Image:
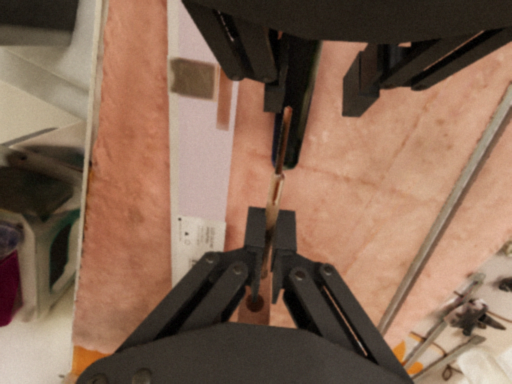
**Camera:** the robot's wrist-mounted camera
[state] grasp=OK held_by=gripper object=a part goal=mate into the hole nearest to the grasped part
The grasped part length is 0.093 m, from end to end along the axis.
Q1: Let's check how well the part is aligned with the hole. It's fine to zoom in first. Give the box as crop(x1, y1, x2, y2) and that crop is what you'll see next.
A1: crop(210, 230, 310, 330)
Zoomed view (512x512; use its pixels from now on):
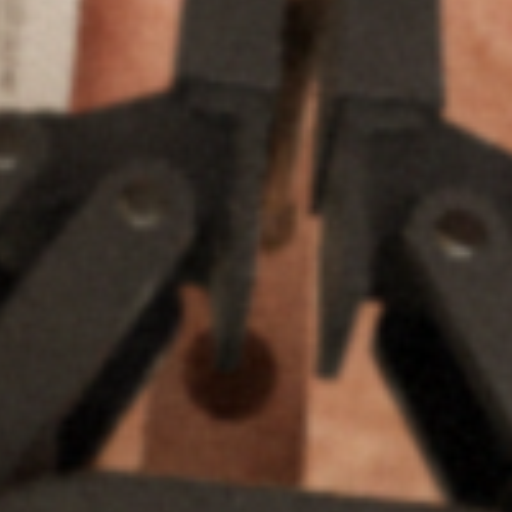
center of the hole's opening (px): x=230, y=371
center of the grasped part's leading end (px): x=261, y=221
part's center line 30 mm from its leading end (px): x=292, y=49
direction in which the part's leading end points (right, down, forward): [-0.08, 0.72, 0.69]
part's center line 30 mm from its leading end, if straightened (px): x=292, y=50
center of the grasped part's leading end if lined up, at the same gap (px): x=252, y=249
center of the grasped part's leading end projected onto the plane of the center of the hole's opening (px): x=238, y=345

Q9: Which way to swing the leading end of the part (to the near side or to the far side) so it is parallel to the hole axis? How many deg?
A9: far side, 0.1°

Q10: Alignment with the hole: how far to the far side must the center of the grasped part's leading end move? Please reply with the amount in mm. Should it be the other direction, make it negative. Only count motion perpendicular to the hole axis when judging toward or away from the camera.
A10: -3
